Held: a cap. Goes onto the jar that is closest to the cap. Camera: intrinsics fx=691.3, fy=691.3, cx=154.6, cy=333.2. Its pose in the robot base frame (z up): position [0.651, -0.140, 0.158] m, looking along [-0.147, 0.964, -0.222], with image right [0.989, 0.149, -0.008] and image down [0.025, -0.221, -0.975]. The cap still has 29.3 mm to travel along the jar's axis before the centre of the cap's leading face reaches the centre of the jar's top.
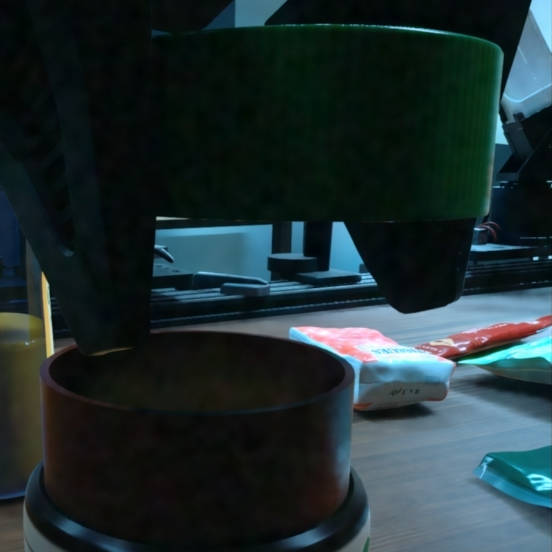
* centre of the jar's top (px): (194, 363)
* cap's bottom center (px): (276, 208)
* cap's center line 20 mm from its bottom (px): (282, 89)
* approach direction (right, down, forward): [0.01, 0.97, 0.22]
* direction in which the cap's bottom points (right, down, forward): [-0.01, 0.97, 0.23]
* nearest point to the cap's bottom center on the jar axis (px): (195, 208)
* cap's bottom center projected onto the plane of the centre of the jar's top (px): (272, 367)

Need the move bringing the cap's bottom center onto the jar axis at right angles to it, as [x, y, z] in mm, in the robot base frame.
[-14.6, 1.5, 0.0]

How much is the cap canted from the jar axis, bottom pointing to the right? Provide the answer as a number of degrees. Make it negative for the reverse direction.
-1

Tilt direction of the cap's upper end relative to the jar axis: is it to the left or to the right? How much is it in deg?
right, 1°

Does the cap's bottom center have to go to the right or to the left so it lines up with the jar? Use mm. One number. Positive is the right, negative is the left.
-14.5

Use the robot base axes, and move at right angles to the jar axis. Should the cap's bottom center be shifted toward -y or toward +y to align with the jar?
+y

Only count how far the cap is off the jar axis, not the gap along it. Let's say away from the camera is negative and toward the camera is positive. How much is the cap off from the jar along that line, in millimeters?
+2.0 mm

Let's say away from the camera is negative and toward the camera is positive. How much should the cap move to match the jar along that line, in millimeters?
-2.0 mm

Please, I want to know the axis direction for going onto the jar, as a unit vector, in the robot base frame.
[0.00, 0.00, -1.00]
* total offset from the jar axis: 14.7 mm
